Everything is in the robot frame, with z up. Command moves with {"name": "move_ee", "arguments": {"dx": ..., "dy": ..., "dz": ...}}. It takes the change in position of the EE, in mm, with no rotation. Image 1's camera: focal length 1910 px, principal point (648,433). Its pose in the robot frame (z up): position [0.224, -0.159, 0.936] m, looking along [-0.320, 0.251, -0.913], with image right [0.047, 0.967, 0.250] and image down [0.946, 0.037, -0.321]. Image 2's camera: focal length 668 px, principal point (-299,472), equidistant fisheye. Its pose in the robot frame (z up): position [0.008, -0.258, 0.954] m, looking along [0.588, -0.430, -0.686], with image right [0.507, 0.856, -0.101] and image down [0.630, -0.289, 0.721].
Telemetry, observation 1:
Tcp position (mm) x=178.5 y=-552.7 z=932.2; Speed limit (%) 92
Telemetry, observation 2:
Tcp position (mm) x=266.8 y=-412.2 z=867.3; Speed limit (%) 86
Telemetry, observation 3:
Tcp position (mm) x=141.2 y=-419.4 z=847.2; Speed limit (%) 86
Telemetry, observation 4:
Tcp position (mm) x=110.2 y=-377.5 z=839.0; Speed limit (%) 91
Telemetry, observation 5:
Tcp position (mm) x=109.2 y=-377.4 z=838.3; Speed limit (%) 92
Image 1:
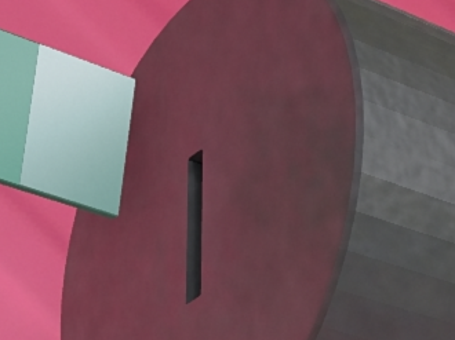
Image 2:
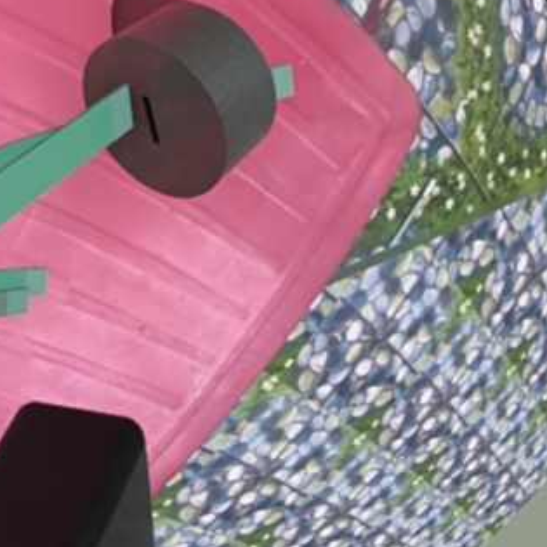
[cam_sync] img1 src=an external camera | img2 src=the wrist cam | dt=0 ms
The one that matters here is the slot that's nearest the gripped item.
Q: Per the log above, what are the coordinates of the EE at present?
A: x=109.2 y=-377.4 z=838.3

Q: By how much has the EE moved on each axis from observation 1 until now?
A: x=-69.3 y=175.3 z=-93.9

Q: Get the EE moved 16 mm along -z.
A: {"name": "move_ee", "arguments": {"dx": 0.0, "dy": 0.0, "dz": -16.0}}
